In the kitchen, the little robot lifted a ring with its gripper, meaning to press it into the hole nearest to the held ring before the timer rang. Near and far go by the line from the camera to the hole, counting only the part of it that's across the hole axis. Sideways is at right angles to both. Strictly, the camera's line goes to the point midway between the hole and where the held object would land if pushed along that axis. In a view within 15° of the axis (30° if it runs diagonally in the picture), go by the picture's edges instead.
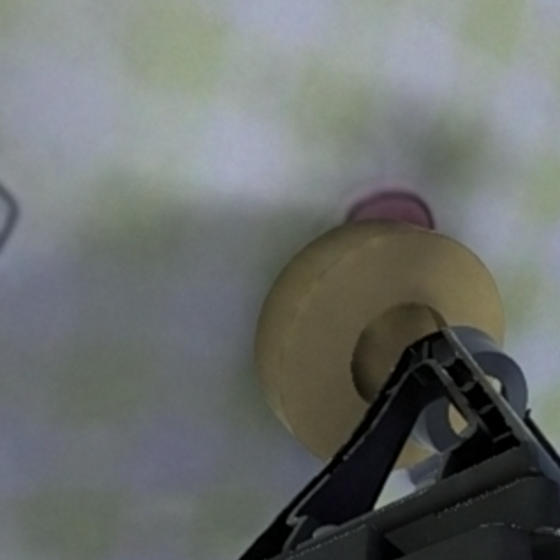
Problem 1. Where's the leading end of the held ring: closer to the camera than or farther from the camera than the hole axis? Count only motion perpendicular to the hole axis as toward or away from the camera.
closer

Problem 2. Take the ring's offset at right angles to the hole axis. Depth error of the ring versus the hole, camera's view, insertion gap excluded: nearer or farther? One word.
nearer

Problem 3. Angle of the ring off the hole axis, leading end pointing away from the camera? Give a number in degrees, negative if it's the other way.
7
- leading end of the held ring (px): [451, 388]
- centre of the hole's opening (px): [403, 357]
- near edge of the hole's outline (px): [362, 330]
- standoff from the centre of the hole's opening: 36.2 mm
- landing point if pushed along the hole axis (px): [389, 347]
